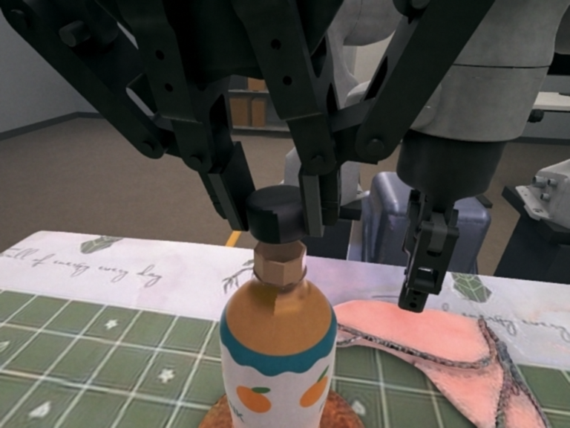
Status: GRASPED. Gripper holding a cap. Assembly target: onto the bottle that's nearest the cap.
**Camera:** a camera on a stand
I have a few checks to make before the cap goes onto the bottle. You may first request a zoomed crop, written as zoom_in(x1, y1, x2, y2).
zoom_in(210, 170, 320, 280)
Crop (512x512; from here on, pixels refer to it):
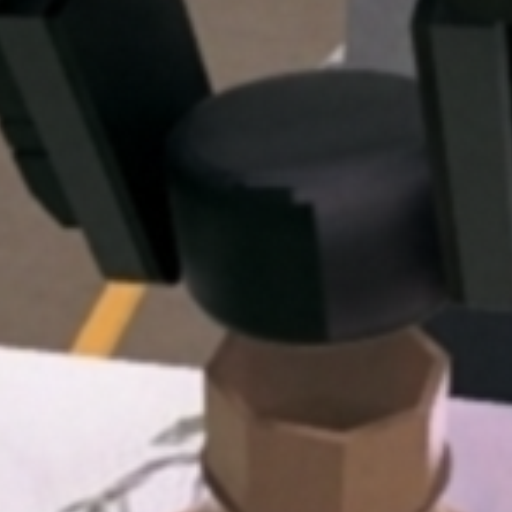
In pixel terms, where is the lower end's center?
(331, 275)
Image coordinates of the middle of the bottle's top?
(329, 363)
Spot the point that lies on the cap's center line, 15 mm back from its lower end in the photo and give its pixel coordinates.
(316, 144)
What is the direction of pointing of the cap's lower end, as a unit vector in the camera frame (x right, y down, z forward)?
[0.09, 0.88, 0.47]
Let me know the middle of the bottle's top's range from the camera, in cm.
14.5 cm
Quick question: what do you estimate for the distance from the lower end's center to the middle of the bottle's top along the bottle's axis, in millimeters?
5 mm
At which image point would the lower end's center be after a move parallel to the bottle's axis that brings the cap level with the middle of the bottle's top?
(329, 318)
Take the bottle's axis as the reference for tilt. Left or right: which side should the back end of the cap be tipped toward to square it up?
Right
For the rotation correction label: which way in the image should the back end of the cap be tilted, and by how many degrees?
Right, 7°
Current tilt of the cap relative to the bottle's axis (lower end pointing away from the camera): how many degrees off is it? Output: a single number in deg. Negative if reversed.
-1
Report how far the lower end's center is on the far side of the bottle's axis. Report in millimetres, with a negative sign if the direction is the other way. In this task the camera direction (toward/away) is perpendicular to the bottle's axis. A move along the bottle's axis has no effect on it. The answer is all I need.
8
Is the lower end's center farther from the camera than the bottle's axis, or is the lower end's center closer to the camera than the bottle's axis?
farther
